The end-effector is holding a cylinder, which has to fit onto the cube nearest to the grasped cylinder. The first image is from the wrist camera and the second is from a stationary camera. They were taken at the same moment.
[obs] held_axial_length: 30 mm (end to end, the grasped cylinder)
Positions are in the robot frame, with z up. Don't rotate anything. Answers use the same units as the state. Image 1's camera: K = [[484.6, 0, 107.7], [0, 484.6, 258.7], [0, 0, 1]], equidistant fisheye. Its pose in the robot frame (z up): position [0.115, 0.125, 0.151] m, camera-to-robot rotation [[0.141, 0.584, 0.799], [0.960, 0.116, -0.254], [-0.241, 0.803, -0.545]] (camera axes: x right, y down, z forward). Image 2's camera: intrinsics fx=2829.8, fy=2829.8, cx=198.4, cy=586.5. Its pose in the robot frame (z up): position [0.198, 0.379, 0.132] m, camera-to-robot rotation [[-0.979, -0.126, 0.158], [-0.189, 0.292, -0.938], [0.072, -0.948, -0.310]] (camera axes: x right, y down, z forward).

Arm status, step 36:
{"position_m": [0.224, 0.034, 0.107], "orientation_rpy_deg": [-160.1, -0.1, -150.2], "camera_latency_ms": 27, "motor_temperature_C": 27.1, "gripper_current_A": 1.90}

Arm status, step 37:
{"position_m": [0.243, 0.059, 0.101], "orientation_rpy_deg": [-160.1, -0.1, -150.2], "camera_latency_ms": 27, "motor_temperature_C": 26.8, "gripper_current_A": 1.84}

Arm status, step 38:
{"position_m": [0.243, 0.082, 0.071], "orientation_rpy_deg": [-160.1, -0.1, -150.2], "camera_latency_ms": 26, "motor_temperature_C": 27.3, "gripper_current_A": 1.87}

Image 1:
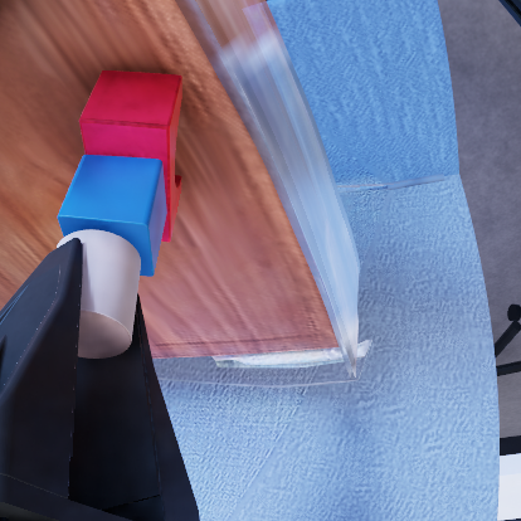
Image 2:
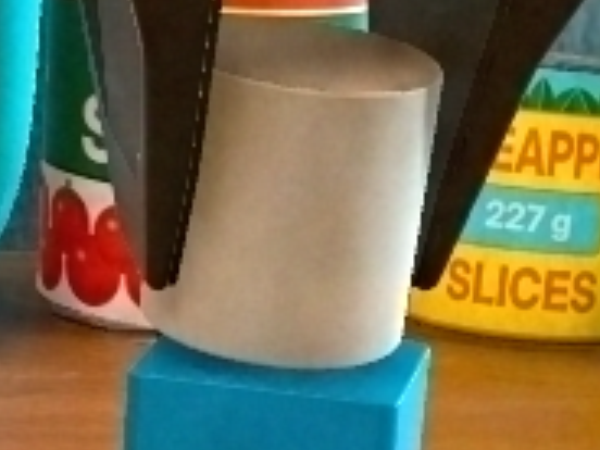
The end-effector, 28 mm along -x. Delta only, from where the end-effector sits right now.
[-0.028, 0.000, 0.000]
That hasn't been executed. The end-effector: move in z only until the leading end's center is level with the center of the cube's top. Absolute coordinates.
[0.243, 0.082, 0.068]
